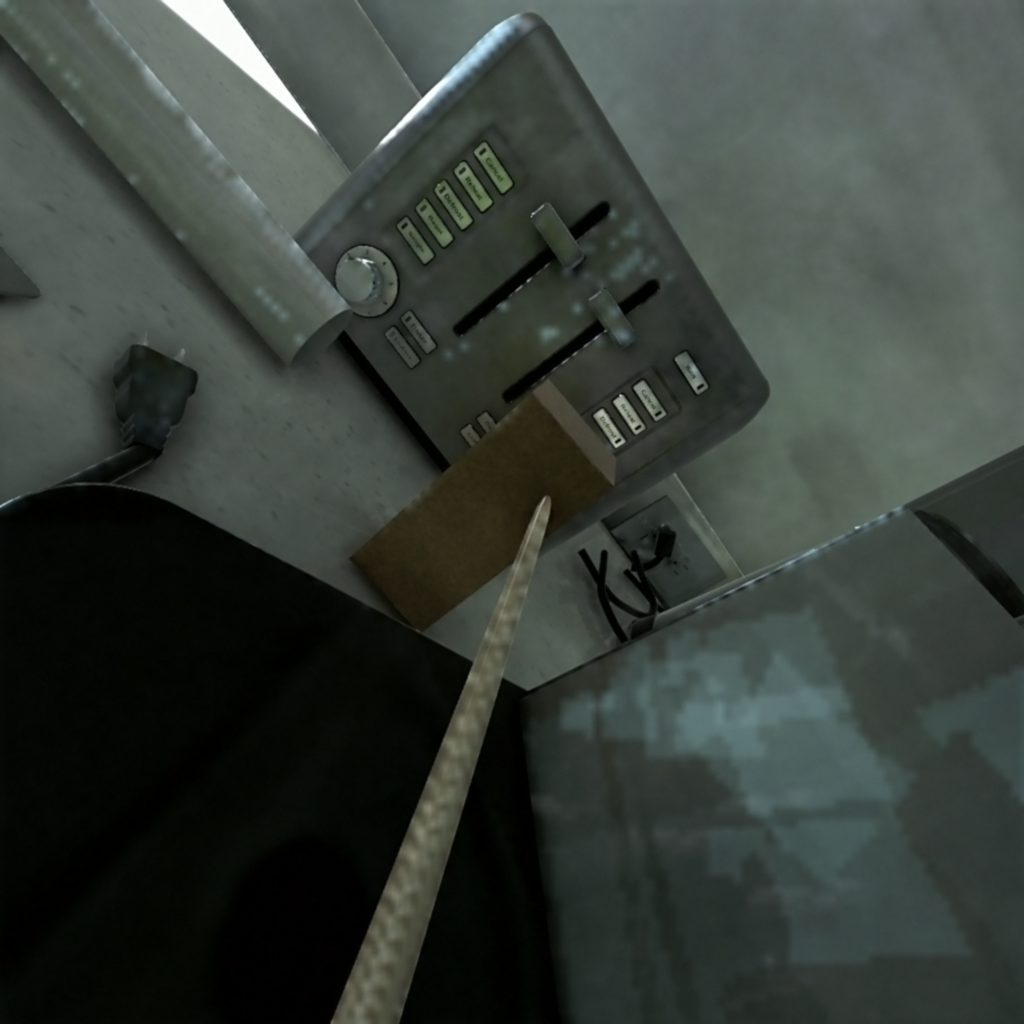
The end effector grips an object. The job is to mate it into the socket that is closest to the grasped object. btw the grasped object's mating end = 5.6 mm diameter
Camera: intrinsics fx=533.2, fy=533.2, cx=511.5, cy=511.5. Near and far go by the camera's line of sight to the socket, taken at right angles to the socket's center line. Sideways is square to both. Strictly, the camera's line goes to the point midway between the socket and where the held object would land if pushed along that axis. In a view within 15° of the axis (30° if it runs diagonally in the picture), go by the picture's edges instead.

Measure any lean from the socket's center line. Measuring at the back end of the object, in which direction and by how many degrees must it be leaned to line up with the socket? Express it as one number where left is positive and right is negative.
+2°
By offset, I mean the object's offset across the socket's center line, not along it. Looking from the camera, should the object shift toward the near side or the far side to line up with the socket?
Far side
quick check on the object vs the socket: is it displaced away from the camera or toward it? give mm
toward the camera, 8.9 mm
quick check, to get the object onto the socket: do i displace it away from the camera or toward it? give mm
away from the camera, 8.9 mm
